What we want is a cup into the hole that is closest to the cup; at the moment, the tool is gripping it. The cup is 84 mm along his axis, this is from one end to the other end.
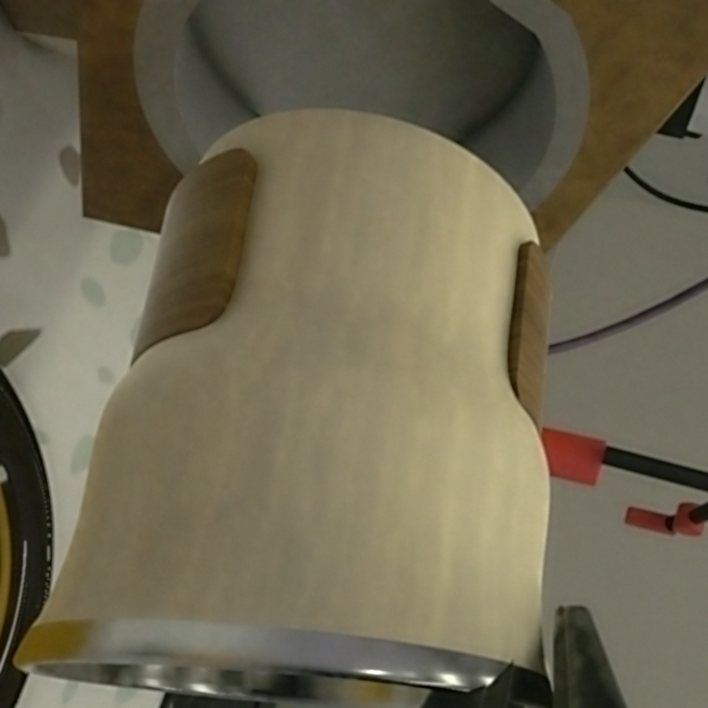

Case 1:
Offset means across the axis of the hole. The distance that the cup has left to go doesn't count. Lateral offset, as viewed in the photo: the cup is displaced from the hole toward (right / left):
Left
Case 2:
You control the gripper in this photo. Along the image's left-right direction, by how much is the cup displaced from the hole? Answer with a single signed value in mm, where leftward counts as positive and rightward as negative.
+0.8 mm
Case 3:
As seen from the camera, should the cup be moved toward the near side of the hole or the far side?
near
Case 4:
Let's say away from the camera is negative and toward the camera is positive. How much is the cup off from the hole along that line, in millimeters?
-4.9 mm
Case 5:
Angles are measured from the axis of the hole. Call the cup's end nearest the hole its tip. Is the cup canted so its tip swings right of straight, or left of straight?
Right
